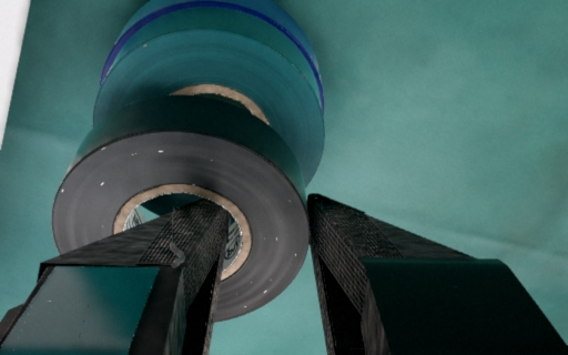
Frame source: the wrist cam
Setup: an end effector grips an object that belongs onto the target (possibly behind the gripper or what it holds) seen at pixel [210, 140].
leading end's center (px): [189, 198]
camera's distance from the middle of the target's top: 17.2 cm
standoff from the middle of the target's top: 11.2 mm
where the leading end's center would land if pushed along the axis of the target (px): [193, 177]
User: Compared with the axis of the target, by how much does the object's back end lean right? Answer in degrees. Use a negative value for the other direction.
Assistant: 1
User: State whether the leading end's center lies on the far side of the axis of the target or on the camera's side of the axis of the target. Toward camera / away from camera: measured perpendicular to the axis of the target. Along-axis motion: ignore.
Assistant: far side
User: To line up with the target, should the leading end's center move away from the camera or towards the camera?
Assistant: towards
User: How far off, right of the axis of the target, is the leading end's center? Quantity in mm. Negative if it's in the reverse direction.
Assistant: -3.1
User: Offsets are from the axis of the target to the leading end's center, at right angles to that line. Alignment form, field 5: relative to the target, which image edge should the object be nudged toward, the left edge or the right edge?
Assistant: Right edge
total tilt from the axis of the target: 1 deg
